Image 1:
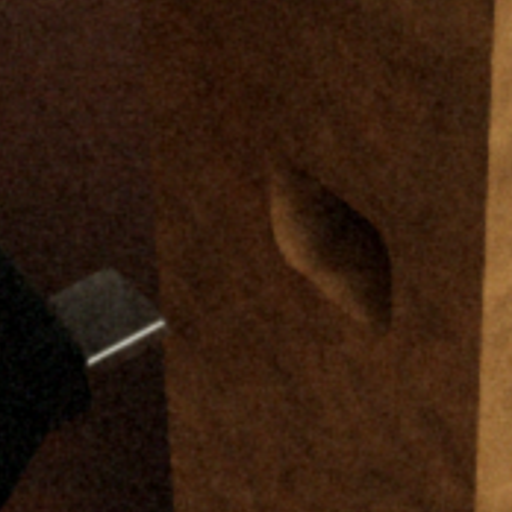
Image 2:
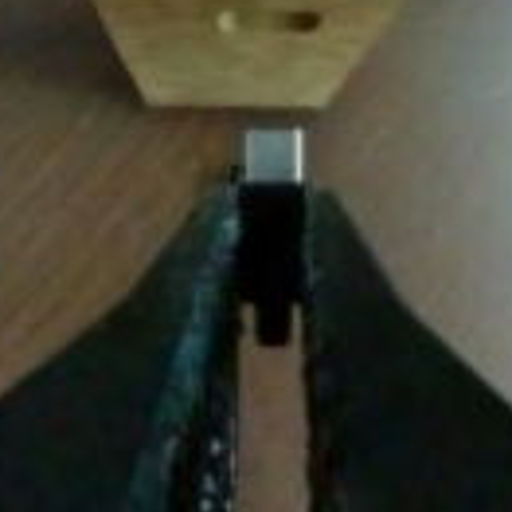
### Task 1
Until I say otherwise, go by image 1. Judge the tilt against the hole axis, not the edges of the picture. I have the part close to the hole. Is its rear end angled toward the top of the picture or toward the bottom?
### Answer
Bottom
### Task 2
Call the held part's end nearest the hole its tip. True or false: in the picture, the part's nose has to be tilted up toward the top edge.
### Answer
False
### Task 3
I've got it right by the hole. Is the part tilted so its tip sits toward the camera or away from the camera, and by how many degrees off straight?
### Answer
Tip toward the camera, 4°
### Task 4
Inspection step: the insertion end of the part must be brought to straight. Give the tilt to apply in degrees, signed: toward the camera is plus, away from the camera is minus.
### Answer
-4°
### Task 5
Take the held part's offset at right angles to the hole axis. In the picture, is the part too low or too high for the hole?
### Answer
It's too high in the picture.
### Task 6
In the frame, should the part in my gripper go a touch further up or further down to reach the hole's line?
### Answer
down
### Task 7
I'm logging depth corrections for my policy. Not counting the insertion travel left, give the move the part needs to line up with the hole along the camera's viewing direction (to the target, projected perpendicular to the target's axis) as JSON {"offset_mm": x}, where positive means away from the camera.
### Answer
{"offset_mm": 2.7}
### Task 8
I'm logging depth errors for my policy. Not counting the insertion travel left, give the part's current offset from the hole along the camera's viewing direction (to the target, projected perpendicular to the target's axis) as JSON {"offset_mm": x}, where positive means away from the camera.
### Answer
{"offset_mm": -2.7}
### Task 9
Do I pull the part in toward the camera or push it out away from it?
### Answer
Push it out away from the camera, 2.7 mm.
